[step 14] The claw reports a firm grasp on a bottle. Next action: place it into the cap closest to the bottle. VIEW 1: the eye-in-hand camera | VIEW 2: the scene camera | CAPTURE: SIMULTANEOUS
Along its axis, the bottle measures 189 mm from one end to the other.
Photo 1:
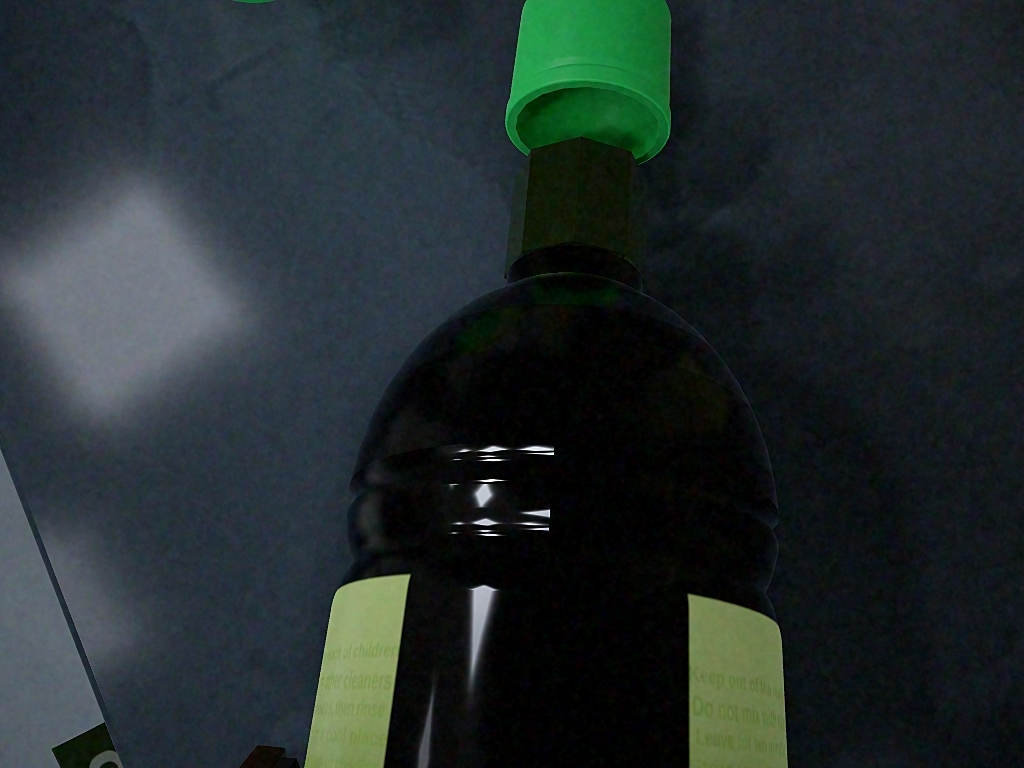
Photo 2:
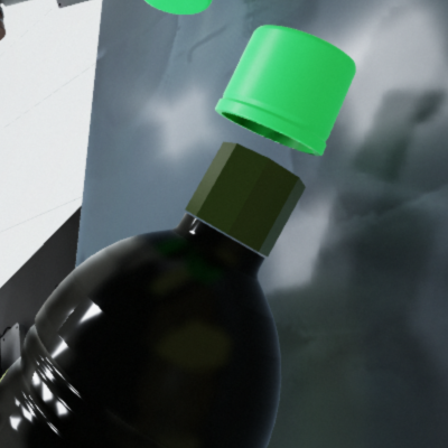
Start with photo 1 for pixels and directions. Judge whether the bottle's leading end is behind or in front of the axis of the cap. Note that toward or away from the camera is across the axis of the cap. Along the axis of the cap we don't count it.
behind
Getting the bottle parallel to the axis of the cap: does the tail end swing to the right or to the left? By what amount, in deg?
0.9° left
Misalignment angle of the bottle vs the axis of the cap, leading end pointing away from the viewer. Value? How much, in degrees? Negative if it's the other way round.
7.4
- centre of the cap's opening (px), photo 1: [586, 131]
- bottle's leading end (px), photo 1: [580, 181]
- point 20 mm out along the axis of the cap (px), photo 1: [578, 229]
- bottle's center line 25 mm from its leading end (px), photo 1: [573, 297]
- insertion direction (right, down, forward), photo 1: [0.10, -0.96, 0.28]
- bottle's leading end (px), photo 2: [264, 163]
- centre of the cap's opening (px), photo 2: [266, 132]
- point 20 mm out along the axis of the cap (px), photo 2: [235, 200]
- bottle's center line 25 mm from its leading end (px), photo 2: [219, 245]
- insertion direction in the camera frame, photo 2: [0.42, -0.91, 0.02]
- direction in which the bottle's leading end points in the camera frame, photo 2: [0.50, -0.86, 0.11]
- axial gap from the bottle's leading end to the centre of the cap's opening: 7.7 mm
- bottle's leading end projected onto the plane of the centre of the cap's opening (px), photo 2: [275, 138]
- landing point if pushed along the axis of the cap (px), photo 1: [583, 144]
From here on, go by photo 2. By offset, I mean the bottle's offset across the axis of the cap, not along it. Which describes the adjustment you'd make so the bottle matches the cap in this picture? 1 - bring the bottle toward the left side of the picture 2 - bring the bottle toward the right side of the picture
1
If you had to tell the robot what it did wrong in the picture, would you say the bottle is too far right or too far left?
I'd say it's too far right.
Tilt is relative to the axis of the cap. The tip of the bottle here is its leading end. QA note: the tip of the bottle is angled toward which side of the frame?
Right
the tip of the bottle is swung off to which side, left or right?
right
